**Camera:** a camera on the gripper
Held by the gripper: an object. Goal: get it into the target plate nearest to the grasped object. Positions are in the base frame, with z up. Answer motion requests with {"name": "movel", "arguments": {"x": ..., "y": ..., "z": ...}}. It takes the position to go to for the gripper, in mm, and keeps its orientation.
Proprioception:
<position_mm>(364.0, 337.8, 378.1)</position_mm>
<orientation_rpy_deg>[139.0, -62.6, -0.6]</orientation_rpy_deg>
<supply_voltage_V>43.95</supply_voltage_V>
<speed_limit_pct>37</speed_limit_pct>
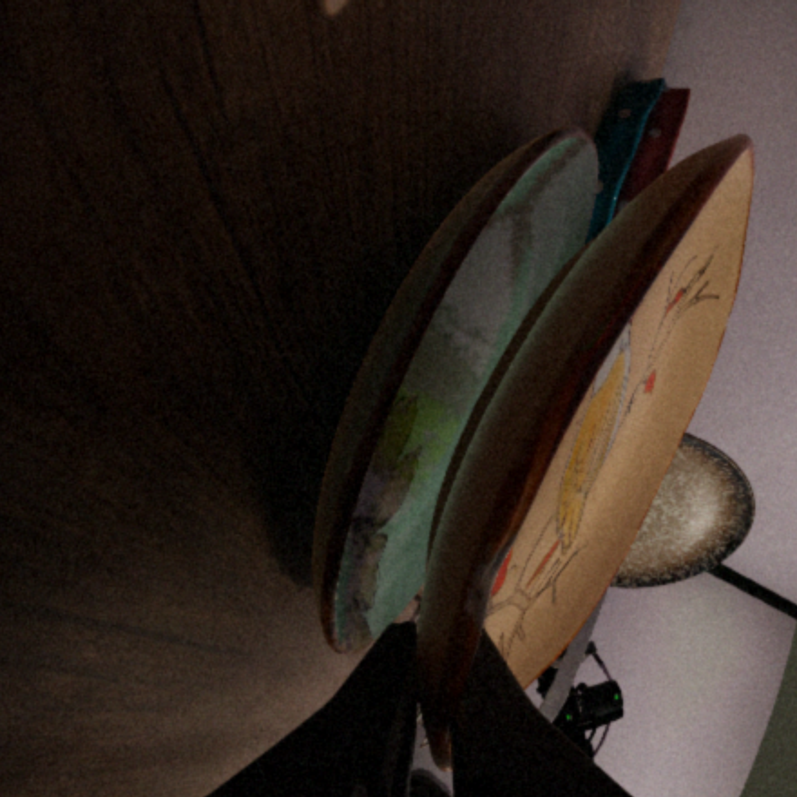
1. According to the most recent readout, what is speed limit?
37%
